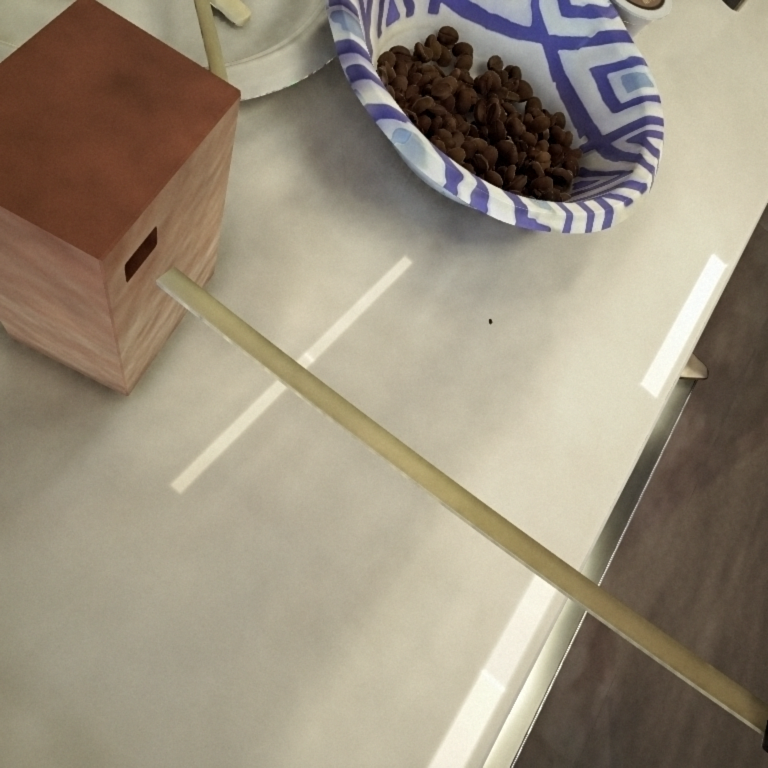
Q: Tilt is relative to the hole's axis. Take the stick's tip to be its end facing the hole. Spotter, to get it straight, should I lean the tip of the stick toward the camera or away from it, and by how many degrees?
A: Toward the camera, 13°

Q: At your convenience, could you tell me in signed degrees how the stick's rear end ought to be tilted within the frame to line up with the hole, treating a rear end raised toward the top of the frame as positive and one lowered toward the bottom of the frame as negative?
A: +6°

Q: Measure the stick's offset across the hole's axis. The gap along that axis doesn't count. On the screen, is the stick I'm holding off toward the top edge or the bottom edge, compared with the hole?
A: bottom

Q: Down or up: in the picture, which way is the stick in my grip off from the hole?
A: down

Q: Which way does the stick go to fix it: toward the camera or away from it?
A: Toward the camera, 1.7 mm.
